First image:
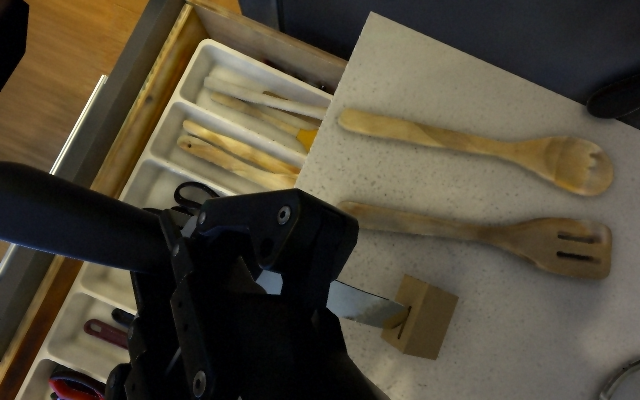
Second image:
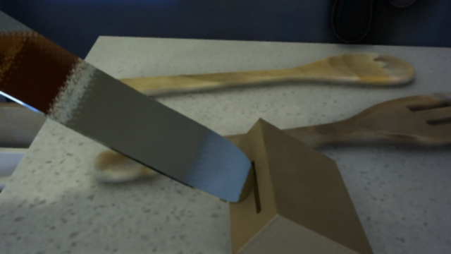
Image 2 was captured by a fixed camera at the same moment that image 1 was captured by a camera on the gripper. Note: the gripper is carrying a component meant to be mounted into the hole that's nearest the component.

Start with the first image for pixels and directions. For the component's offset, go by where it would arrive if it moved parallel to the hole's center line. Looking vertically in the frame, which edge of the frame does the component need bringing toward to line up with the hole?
The bottom edge
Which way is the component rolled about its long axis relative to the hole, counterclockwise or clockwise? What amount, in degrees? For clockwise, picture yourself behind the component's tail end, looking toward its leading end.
21.1 degrees clockwise
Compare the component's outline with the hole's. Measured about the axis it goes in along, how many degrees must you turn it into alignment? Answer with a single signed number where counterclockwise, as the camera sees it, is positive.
+21.1 degrees
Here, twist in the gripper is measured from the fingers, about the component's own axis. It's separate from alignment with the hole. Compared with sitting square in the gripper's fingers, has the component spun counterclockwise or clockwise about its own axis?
clockwise
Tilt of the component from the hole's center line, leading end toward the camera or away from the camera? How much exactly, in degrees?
0.5 degrees toward
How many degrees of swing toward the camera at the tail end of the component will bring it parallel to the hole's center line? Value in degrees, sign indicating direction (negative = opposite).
0.5
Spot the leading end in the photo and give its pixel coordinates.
[404, 320]
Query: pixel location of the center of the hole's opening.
[404, 322]
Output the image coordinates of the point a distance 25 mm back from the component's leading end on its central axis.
[385, 314]
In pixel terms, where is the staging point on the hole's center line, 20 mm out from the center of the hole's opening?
[389, 317]
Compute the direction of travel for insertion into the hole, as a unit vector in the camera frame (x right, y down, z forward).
[0.76, 0.39, 0.53]
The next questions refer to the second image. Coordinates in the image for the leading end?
[253, 183]
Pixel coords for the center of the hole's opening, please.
[255, 185]
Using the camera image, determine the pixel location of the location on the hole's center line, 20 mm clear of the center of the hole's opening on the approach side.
[213, 164]
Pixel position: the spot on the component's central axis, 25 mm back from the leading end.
[200, 157]
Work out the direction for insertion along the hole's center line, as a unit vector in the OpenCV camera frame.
[0.83, 0.45, 0.34]
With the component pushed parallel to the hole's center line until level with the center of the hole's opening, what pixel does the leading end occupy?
[254, 183]
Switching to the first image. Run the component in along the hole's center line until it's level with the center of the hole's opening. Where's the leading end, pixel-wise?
[404, 320]
